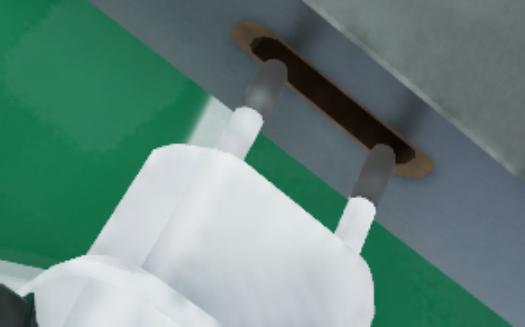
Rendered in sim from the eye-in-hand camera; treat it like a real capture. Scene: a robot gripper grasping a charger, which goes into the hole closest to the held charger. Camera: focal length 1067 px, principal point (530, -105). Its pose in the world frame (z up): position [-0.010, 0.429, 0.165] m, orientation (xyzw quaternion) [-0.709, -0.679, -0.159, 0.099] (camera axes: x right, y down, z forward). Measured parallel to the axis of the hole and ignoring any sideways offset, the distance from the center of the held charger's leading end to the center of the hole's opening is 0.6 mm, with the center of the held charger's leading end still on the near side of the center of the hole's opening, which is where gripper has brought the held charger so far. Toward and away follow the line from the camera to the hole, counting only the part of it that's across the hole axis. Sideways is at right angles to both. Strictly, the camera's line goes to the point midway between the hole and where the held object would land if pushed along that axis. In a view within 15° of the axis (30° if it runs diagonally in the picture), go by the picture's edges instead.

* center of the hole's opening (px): (334, 102)
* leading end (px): (332, 107)
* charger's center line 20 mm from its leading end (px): (272, 234)
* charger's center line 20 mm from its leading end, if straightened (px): (247, 244)
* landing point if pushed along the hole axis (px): (335, 103)

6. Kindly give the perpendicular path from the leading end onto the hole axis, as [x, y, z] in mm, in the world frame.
[-0.2, -0.1, 0.2]

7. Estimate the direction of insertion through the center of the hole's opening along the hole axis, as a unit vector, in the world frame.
[-0.62, 0.62, -0.48]

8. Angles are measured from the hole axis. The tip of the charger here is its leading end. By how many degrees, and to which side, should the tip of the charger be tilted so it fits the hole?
5.2° to the right

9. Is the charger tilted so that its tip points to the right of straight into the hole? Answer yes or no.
no

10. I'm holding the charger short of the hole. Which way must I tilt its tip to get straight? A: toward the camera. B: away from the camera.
A
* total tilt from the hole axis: 16.6°
